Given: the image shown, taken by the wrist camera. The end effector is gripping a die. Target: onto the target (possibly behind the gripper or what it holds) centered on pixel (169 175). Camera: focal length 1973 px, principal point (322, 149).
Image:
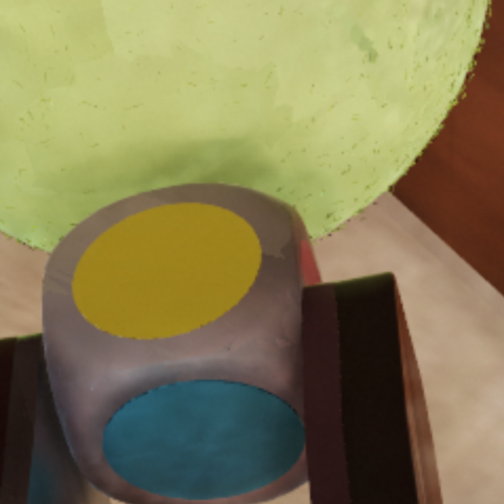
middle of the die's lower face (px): (194, 263)
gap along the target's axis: 13 mm
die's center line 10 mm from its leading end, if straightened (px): (195, 353)
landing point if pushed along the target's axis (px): (193, 153)
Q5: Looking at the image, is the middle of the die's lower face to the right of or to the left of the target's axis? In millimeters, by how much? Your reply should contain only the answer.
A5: 2 mm right
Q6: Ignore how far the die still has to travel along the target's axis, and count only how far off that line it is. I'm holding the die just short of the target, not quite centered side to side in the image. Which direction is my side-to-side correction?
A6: Leftward.
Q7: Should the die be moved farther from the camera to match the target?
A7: Yes
